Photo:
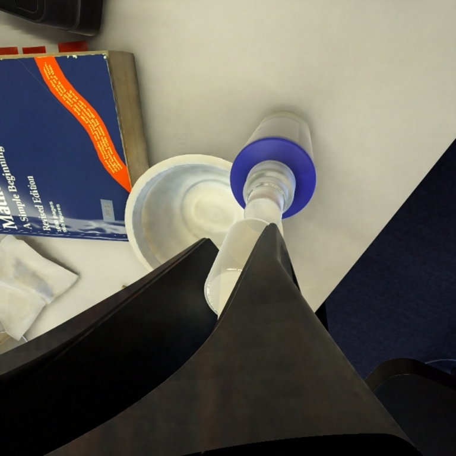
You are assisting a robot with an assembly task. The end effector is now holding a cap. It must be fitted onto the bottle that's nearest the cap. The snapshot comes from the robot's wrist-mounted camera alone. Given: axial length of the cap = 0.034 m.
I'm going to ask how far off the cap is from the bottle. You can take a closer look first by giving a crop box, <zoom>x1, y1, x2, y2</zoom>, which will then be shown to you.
<zoom>190, 190, 320, 320</zoom>
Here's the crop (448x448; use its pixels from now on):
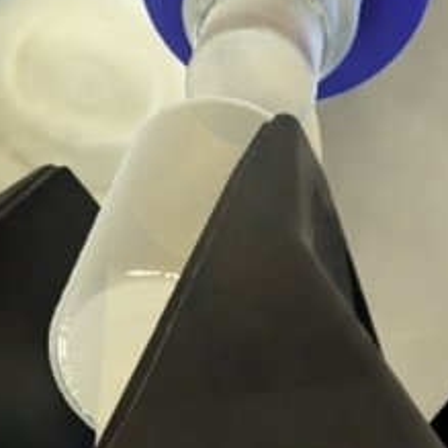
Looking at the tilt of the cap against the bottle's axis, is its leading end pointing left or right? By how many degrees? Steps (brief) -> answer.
Leading end at (218, 185)
10 mm back along its center line: (205, 230)
If it were straight, that would be at (206, 230)
The difference has a component of 0.9 px left
At about 9.49 px/mm, that's 0.9 / 9.49 = 0.1 mm
Its rear end leans asin(0.1 / 10) = 1° that way, so its leading end points right
Answer: right, 1 degree
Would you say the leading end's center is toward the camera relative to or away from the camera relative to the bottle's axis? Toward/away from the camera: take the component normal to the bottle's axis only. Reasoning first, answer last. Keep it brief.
Leading end at (218, 185), bottle at (249, 90)
Gap along the axis ≈ 23.2 mm
Pushed straight on, it lands at (240, 101)
Its miss has a component of 13.3 px away from the camera
Scale that way ≈ 6.9 px/mm
Offset = 13.3 / 6.9 = 1.9 mm
Answer: away
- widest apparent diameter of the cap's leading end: 196 px
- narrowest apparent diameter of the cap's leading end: 169 px
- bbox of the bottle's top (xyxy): [183, 27, 315, 149]
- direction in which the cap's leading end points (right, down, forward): [0.21, -0.43, 0.88]
